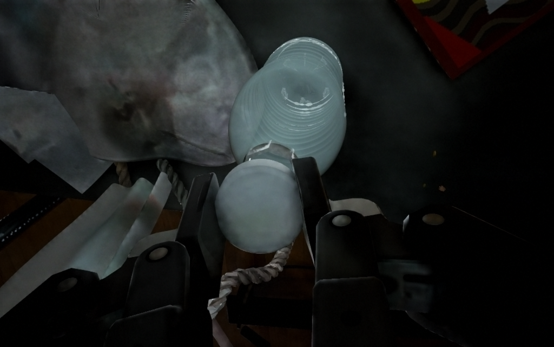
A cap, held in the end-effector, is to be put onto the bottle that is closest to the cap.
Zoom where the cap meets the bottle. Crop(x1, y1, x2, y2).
crop(170, 80, 350, 260)
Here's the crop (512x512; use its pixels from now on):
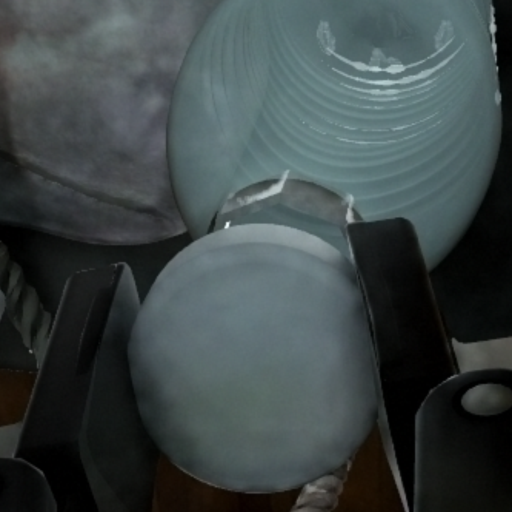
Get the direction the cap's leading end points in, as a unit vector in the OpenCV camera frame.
[0.00, -0.24, 0.97]
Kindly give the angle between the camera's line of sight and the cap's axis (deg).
18.3
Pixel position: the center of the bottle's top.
(285, 274)
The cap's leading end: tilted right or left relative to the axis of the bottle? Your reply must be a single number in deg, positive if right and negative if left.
-3.5
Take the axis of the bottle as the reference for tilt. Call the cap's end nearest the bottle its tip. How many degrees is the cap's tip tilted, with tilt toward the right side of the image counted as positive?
-3.5°
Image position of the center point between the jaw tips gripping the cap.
(257, 316)
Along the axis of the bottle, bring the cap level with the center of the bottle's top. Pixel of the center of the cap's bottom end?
(286, 264)
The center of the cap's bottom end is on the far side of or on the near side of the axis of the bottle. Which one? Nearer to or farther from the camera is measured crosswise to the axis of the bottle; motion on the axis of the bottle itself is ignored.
near side
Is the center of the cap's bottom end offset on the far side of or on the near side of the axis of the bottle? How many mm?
1.6 mm to the near side
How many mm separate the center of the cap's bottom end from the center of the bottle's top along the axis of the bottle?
21.2 mm
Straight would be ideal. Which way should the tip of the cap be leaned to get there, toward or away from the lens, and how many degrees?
Toward the lens, 14.3°
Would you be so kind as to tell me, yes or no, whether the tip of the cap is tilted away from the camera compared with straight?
Yes
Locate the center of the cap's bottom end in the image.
(261, 342)
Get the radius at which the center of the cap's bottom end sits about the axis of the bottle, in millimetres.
1.7
